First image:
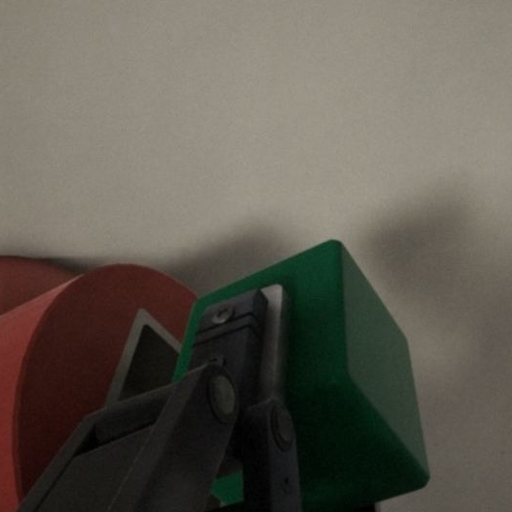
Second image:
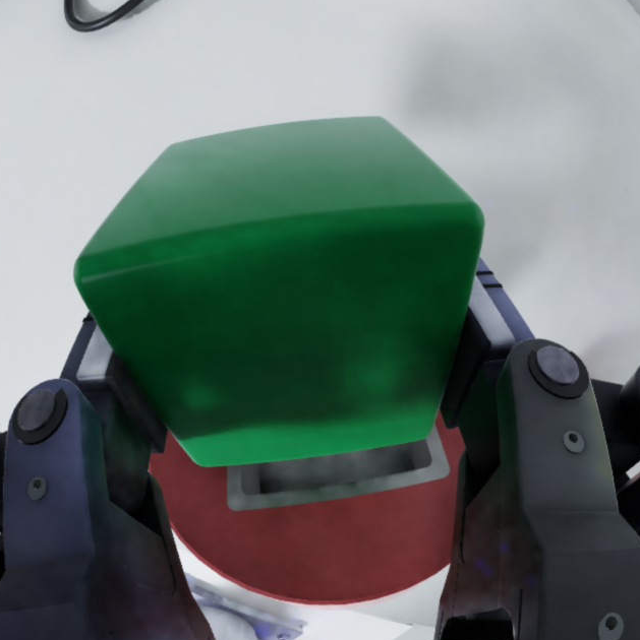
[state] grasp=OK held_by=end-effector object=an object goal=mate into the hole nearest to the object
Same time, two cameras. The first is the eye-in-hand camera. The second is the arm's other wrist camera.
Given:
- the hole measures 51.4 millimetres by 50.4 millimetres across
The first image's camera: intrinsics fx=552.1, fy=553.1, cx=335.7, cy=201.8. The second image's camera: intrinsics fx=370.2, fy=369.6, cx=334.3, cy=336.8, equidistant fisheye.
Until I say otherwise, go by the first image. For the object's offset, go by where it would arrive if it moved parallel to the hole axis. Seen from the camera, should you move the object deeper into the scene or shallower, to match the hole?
Deeper

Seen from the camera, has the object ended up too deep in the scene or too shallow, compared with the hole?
Too shallow

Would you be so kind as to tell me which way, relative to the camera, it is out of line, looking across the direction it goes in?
Toward the camera
